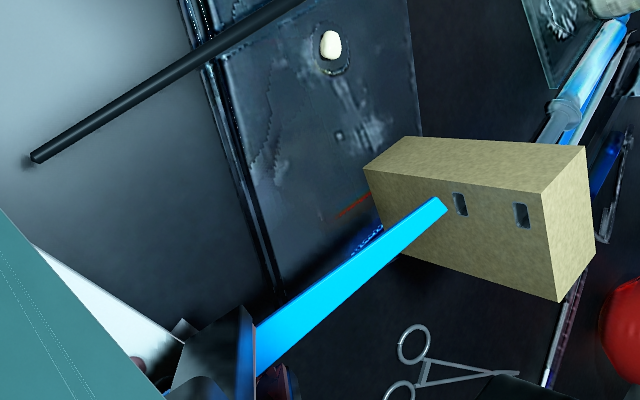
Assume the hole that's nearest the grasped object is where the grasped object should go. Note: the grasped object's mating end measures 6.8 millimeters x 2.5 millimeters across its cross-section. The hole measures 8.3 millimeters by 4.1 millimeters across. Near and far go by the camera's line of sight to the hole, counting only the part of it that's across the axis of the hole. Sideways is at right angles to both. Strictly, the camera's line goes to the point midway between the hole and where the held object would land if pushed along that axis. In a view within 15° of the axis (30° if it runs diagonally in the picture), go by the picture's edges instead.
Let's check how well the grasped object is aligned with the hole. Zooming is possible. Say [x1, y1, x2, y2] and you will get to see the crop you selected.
[380, 140, 510, 270]
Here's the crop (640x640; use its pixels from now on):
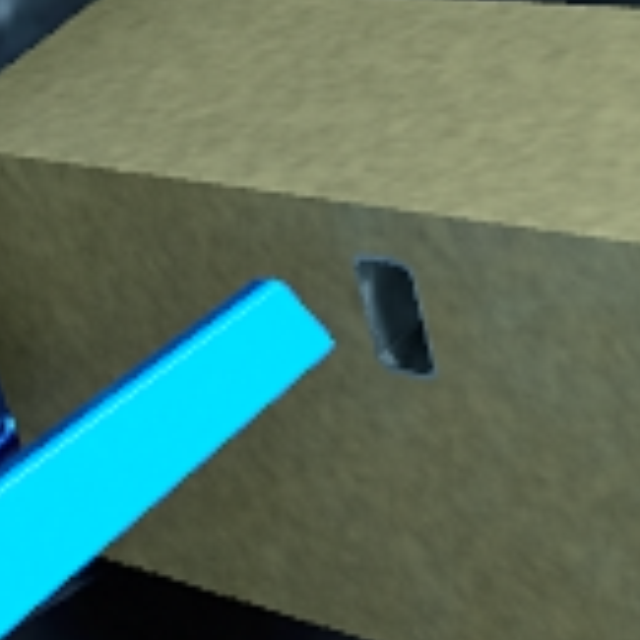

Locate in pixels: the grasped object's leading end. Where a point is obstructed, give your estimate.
[303, 306]

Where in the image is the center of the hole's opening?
[394, 317]

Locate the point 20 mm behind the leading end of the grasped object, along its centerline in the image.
[59, 501]

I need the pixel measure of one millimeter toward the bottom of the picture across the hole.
16.2

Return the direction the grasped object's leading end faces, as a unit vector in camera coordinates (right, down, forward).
[0.78, -0.58, 0.21]

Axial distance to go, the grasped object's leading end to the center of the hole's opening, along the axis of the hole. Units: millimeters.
6.4 mm

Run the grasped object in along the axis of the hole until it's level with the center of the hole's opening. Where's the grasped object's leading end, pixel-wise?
[363, 251]

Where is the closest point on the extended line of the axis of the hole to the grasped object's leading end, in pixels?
[336, 373]

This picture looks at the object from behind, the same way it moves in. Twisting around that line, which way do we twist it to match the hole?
Clockwise.

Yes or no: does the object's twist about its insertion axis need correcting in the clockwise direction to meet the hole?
Yes

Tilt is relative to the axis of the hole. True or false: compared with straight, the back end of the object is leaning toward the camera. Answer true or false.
false
